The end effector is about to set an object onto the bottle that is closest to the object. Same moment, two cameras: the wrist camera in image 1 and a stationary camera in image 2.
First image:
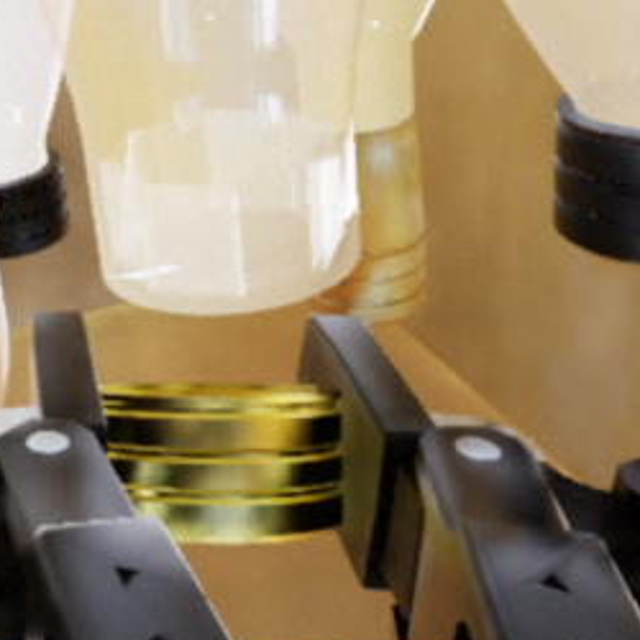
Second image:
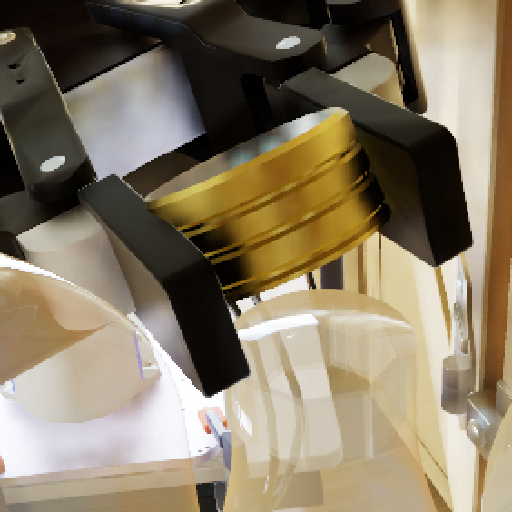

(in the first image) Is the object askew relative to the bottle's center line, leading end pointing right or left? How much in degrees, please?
5° right

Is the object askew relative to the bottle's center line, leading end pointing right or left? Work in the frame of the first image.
Right

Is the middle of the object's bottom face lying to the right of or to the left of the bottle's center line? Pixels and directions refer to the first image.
Left

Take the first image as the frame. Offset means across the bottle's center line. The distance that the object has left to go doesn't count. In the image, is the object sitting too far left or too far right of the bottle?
Left

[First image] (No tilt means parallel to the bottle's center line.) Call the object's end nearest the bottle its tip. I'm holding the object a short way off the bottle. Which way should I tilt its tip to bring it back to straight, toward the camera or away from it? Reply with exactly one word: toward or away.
toward

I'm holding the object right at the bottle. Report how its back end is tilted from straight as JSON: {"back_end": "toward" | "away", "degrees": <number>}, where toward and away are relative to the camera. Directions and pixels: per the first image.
{"back_end": "toward", "degrees": 28}

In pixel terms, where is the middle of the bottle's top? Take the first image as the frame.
x=228, y=256

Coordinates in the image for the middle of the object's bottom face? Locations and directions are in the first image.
x=207, y=388

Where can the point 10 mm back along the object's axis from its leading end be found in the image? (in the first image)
x=208, y=463

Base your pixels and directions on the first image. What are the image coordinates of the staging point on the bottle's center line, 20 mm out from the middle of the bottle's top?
x=241, y=390

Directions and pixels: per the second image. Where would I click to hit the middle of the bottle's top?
x=317, y=344

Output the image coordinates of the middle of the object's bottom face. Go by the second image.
x=287, y=257

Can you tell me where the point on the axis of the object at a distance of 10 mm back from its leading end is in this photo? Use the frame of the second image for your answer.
x=261, y=199

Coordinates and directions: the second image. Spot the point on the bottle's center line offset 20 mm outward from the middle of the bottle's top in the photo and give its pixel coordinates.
x=311, y=242

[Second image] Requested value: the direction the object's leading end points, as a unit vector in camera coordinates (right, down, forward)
[0.43, 0.88, 0.18]

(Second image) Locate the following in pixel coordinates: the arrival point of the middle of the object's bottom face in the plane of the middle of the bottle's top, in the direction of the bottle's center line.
x=295, y=353

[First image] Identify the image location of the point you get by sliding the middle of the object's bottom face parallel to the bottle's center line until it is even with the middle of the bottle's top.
x=193, y=261

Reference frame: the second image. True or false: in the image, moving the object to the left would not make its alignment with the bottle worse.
False

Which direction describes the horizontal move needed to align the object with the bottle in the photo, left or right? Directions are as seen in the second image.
Right
